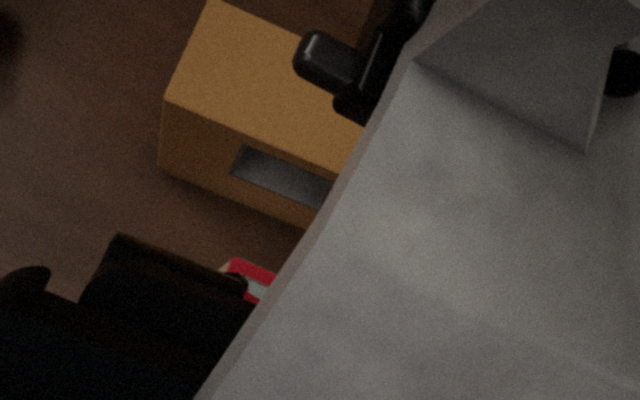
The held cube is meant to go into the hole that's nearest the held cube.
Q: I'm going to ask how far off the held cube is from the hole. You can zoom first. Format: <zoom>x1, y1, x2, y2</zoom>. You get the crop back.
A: <zoom>110, 20, 490, 400</zoom>
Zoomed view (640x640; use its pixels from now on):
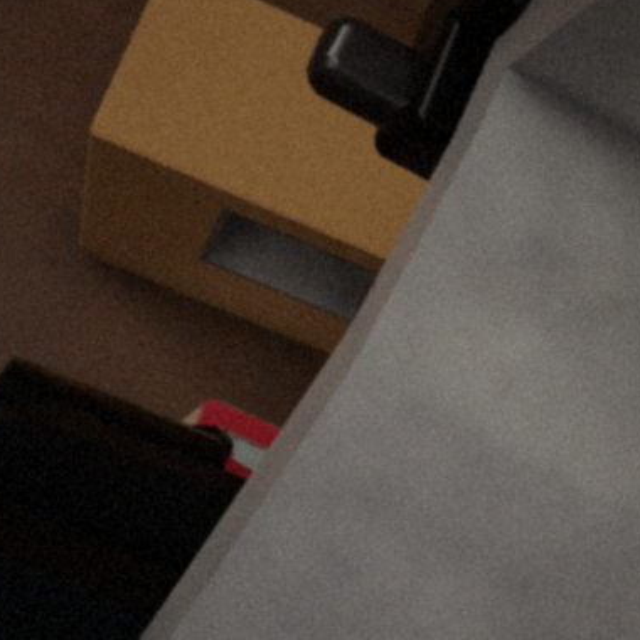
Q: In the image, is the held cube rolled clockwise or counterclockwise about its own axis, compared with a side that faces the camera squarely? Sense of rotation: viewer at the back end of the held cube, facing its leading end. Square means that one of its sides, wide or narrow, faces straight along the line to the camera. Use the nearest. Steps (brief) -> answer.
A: Across its leading end, its midline runs from (182, 415) to (345, 487)
Square to the camera, that would run from (179, 420) to (351, 483)
So it's rolled about 13° clockwise
Answer: Clockwise
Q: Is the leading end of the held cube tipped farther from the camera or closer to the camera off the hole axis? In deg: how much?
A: Farther, 8°
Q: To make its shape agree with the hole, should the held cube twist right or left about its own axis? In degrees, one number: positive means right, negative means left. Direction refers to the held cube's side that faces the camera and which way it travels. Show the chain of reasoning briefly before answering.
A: Across its leading end, its midline runs from (182, 415) to (345, 487)
Matched to the hole, that would run from (180, 417) to (348, 486)
So it's rolled about 5° right
Answer: -5
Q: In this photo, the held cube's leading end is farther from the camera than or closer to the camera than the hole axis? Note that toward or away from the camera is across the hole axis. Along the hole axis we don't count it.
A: Closer
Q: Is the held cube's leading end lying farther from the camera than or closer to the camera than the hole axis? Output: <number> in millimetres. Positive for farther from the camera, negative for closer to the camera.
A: -19.2
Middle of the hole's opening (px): (295, 271)
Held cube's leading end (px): (265, 452)
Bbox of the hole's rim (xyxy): [205, 212, 397, 320]
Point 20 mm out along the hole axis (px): (258, 369)
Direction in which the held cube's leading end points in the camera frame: [0.31, -0.86, 0.42]
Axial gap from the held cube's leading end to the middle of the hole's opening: 36.6 mm
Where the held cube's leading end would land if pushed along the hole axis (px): (339, 251)
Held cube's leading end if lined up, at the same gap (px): (225, 454)
